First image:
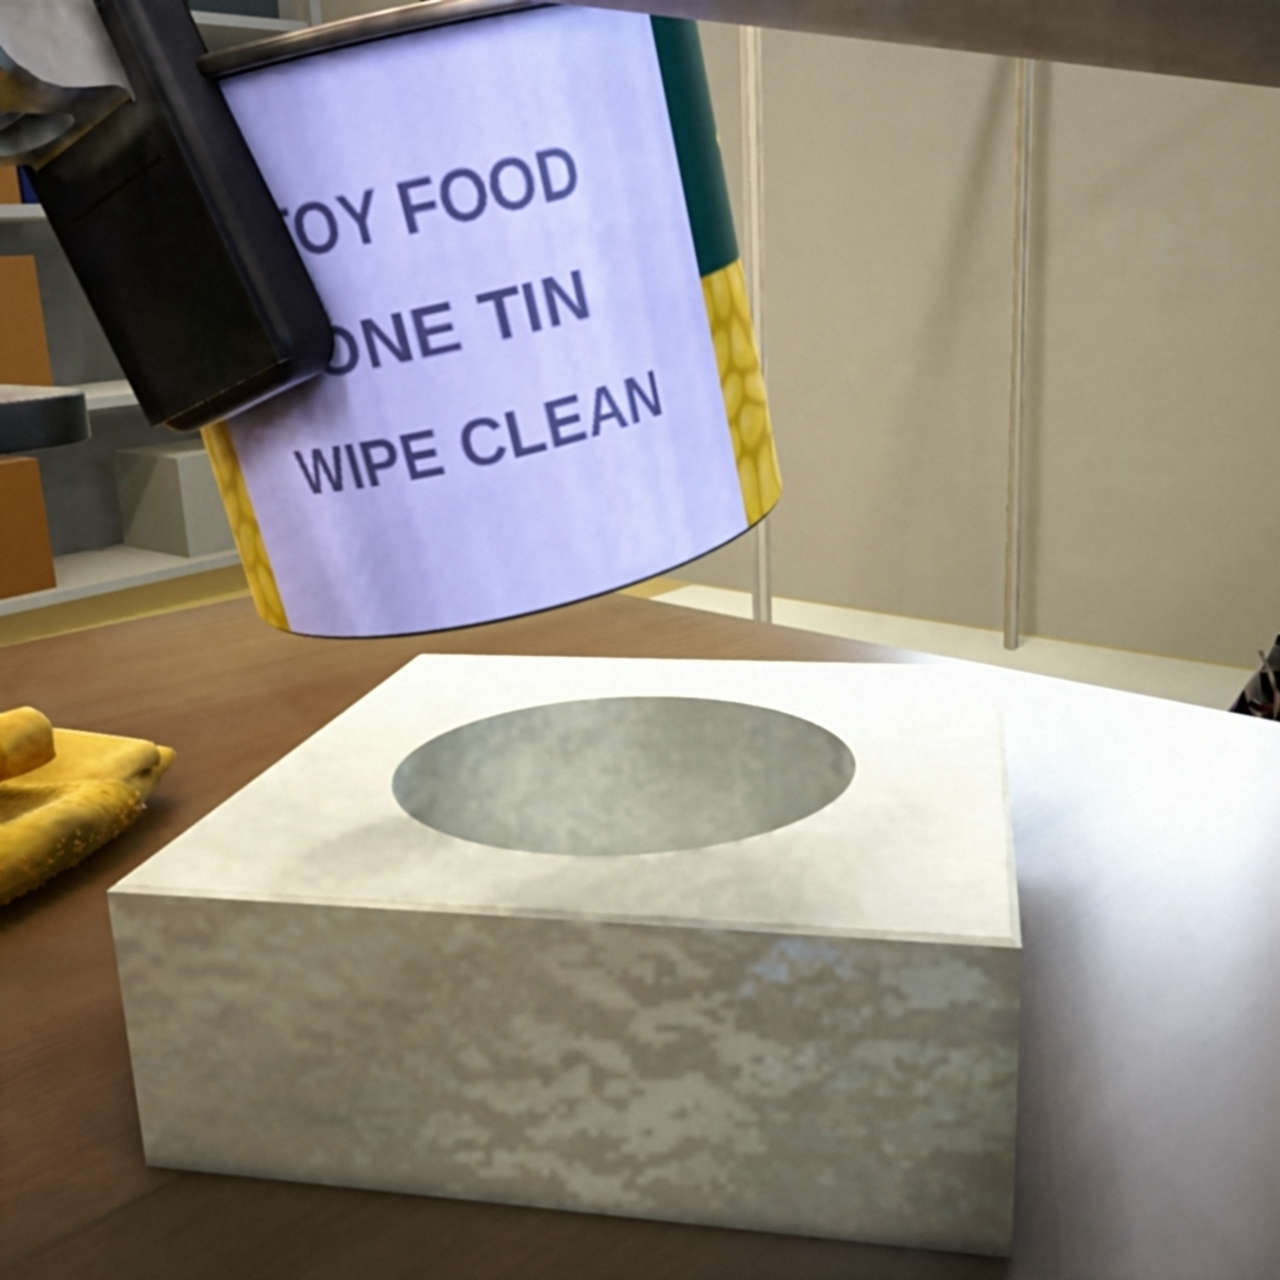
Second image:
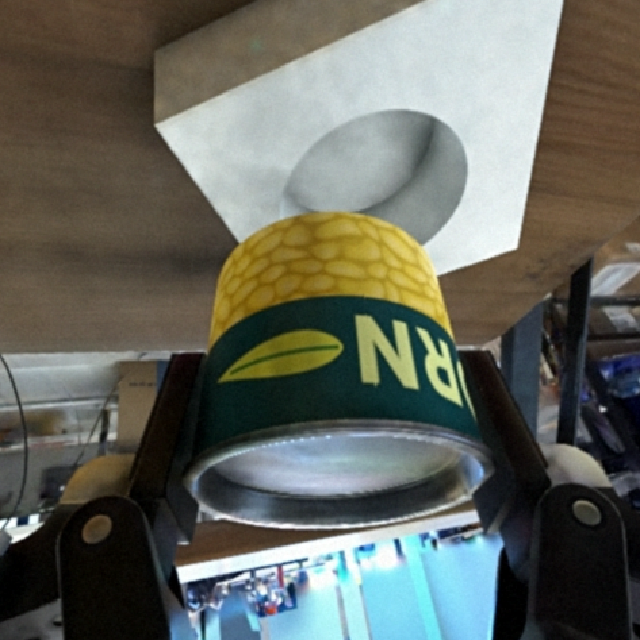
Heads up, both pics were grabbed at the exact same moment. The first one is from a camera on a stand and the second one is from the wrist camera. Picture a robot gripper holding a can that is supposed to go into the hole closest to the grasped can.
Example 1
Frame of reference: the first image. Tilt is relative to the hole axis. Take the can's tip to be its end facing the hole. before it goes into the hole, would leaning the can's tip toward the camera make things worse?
no

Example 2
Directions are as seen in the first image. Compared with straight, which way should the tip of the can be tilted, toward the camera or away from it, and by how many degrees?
Toward the camera, 4°

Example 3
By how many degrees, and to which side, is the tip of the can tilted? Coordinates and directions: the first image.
10° to the right

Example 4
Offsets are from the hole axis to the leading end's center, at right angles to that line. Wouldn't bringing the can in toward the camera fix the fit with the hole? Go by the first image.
No

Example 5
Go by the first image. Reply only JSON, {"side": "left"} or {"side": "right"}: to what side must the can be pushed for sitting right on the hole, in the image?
{"side": "right"}

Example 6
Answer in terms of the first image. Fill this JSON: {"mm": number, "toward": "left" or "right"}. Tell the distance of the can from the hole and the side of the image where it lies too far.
{"mm": 11.7, "toward": "left"}
